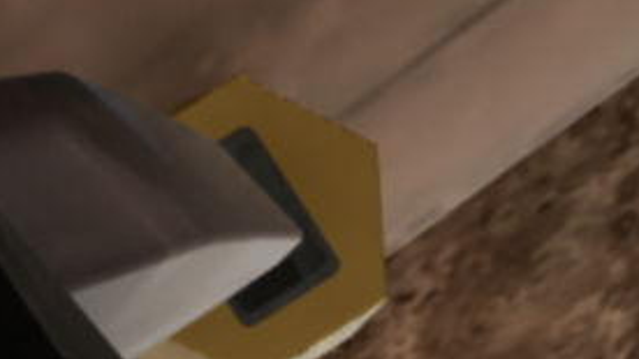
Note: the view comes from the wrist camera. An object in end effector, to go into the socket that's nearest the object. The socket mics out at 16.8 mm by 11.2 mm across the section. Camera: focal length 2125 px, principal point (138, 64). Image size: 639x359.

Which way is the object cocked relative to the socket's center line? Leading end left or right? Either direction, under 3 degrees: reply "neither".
Right
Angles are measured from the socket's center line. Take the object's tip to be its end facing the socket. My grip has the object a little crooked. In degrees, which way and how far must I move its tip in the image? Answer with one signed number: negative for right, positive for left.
13°
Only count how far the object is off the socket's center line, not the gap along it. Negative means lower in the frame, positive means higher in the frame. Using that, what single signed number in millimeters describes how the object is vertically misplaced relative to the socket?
+2 mm
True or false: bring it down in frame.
True
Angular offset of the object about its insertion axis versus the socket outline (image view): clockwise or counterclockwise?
counterclockwise
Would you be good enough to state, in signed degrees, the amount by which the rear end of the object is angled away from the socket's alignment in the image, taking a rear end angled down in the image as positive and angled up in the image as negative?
+12°
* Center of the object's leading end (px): (242, 202)
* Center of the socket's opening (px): (247, 225)
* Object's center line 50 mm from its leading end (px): (143, 225)
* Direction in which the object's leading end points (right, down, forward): [0.22, 0.02, 0.98]
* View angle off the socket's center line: 10 degrees
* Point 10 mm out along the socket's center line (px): (252, 210)
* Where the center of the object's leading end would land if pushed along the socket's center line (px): (240, 209)
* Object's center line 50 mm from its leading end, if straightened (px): (275, 106)
